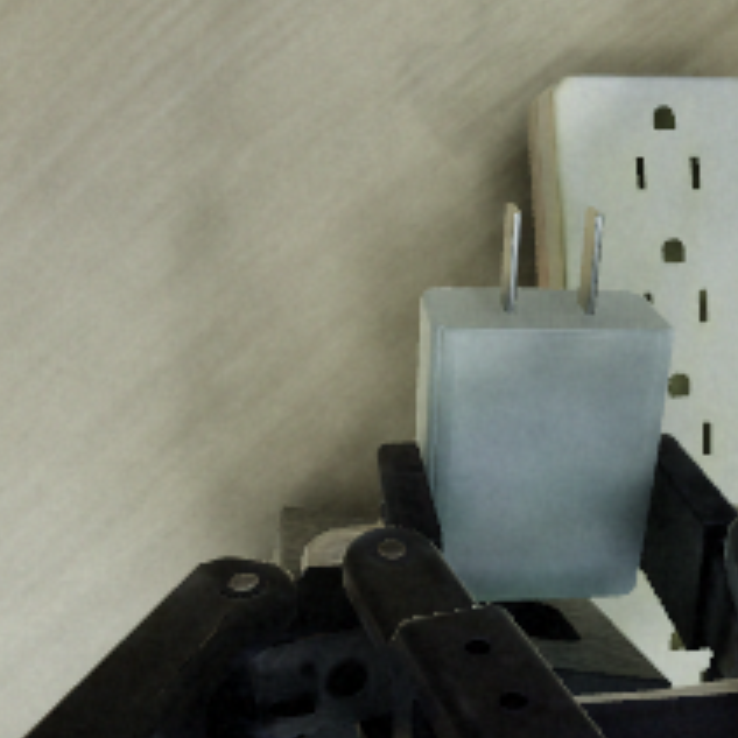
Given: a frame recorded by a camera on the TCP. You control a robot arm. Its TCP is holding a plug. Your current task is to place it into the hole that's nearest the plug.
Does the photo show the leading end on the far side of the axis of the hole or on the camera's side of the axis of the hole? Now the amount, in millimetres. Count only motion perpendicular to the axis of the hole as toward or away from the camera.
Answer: Unclear from this view: somewhere between 4 mm to the camera's side and 6 mm to the far side. A closer look or another angle would help.
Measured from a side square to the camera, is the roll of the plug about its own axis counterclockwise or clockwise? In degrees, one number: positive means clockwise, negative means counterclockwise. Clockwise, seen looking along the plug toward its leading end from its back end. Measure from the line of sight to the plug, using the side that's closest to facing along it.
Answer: -15
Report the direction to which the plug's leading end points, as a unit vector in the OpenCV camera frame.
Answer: [-0.02, 0.92, 0.38]
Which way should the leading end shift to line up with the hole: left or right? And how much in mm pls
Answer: 8 mm left
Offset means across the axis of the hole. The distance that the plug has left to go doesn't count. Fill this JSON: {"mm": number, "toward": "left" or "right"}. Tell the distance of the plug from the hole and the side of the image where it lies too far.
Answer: {"mm": 8, "toward": "right"}
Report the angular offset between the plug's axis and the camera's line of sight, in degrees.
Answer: 57
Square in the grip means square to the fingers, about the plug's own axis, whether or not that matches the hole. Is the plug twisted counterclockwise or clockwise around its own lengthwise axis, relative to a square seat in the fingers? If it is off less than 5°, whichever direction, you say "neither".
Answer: neither
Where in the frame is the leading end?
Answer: [521, 569]
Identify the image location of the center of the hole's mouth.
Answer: [464, 608]
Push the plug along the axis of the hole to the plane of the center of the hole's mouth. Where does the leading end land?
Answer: [510, 615]
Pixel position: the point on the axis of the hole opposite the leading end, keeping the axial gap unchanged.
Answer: [474, 561]
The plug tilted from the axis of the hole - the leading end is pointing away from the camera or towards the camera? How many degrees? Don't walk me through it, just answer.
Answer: 20° away
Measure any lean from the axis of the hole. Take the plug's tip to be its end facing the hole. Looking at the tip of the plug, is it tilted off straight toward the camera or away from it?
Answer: Away
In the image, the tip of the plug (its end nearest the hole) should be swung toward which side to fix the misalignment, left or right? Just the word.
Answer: left
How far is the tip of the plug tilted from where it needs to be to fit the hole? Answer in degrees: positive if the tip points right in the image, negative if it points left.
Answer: +5°
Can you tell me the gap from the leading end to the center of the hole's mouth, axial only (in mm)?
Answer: 9
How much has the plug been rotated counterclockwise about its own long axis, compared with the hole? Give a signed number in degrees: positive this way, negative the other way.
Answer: 1
